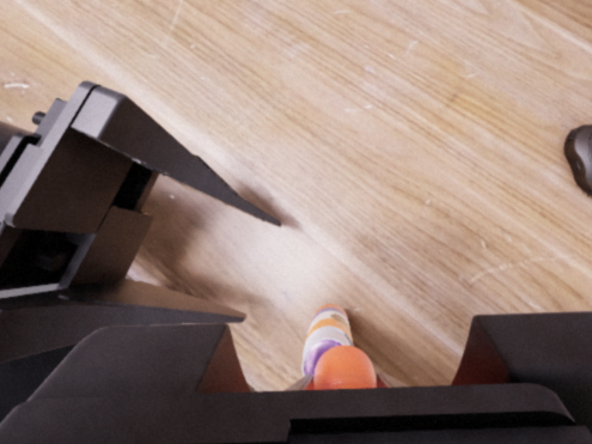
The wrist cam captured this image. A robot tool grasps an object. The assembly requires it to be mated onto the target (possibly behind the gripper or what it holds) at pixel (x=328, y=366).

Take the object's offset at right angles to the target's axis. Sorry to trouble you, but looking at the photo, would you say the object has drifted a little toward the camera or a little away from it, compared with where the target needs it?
away
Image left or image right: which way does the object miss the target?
Image right
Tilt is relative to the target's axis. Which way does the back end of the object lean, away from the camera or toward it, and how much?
Away from the camera, 13 degrees.
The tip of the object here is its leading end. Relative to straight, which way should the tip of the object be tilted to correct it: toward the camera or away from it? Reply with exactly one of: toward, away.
away
